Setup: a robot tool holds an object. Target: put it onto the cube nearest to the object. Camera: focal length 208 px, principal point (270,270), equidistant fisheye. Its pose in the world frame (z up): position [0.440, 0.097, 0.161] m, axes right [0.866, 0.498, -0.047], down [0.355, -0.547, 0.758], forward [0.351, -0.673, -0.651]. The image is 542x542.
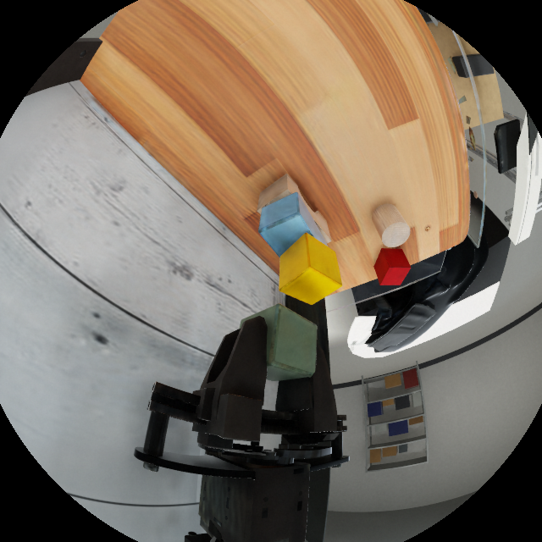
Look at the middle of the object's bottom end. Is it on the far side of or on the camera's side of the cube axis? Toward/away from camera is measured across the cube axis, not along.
Camera's side
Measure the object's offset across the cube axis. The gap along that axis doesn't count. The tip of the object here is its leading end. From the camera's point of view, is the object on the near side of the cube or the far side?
The near side.
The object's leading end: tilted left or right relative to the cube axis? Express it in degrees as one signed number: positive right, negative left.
4
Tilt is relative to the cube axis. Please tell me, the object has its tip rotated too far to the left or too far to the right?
Too far to the right.
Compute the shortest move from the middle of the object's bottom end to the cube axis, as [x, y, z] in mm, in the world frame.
[16.3, 9.0, 0.0]
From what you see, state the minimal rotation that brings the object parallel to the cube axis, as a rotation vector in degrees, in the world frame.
[-3, 3, 0]
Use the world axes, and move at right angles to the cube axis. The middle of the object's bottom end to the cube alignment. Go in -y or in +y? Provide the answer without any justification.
+y
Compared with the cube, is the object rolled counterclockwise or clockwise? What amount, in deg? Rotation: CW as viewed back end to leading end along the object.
Clockwise, 8°
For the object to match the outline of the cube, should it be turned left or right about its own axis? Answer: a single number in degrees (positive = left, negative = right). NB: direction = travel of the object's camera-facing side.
8
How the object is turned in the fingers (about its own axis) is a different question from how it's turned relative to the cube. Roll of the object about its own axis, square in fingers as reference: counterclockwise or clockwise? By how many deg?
Clockwise, 6°
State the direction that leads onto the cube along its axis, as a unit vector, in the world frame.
[0.00, 0.00, -1.00]
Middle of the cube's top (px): (310,289)
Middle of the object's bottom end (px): (278,321)
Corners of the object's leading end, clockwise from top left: (240,318), (279,301), (318,324), (278,336)
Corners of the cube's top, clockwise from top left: (277,291), (309,266), (343,286), (311,306)
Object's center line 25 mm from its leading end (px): (273,367)
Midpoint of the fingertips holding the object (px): (276,338)
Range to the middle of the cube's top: 12.4 cm
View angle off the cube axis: 55°
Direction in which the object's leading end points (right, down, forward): [0.12, -0.76, 0.64]
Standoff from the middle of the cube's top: 22 mm
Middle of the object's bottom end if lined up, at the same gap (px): (313,322)
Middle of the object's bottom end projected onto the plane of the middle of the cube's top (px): (279,287)
